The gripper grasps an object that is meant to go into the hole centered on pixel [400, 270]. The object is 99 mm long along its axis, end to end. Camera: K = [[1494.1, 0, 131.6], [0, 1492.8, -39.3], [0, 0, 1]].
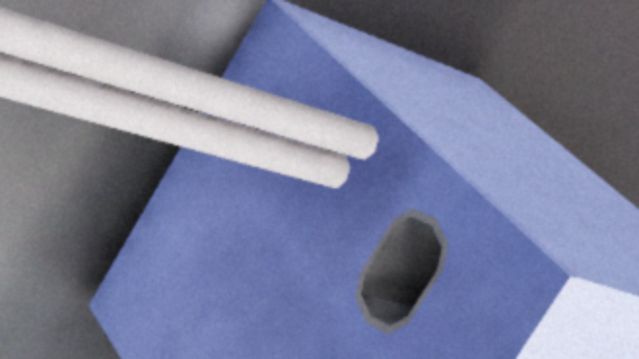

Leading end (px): (354, 157)
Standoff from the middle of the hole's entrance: 0.70 cm
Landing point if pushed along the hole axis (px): (411, 176)
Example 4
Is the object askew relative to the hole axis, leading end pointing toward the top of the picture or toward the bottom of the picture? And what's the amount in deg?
Up, 1°
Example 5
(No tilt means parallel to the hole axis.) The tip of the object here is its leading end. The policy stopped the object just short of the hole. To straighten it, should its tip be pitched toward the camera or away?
Its tip should be pitched toward the camera.
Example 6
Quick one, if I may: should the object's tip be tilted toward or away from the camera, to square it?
Toward
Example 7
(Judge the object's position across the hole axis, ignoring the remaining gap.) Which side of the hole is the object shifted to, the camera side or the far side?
The far side, 1.8 mm.
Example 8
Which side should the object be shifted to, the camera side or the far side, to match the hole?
The camera side, 1.8 mm.
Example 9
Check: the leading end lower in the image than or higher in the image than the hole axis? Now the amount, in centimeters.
Higher, 0.81 cm
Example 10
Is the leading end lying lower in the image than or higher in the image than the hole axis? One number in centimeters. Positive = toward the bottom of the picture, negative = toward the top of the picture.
-0.81
